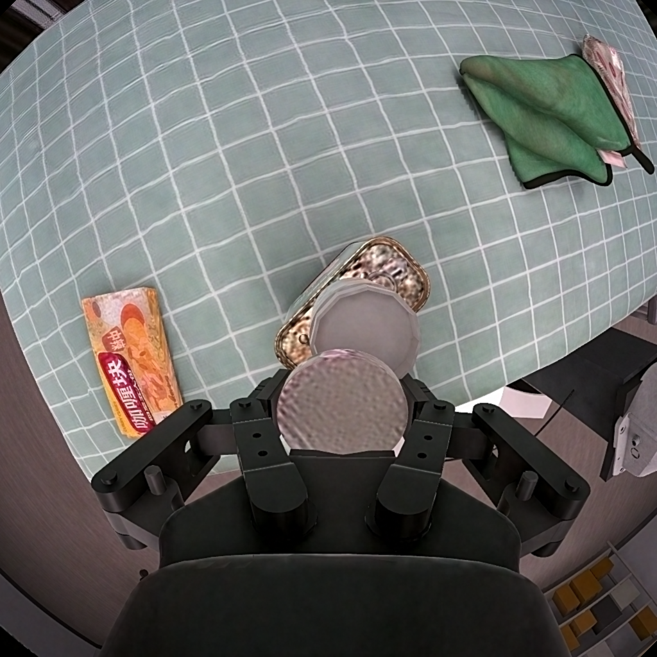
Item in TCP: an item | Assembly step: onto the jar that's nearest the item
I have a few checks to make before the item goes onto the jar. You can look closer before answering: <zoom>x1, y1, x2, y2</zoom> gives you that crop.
<zoom>150, 200, 450, 500</zoom>
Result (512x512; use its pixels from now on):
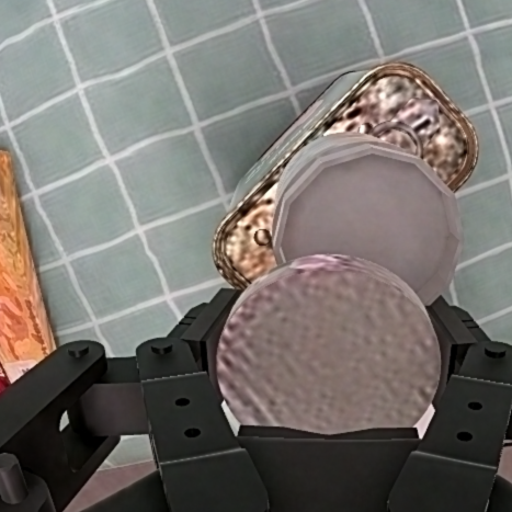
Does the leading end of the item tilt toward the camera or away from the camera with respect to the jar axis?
away
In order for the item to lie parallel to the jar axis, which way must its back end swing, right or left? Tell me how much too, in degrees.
6 deg right
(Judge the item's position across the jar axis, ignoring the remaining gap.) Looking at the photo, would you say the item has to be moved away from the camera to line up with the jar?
No
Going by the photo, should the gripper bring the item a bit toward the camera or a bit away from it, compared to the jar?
A bit toward the camera, 22.2 mm.
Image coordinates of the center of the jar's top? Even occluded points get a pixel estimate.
(372, 245)
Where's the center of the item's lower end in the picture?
(328, 354)
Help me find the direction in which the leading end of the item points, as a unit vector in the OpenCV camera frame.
[0.04, -0.25, 0.97]
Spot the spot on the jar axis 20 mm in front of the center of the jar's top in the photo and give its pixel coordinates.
(389, 274)
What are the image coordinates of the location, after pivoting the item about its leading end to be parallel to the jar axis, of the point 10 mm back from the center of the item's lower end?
(332, 374)
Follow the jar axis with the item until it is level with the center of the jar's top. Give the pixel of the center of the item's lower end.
(326, 344)
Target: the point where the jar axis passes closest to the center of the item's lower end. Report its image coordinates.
(376, 252)
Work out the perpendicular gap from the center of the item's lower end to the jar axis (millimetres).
29.6
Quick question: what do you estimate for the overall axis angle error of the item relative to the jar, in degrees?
6
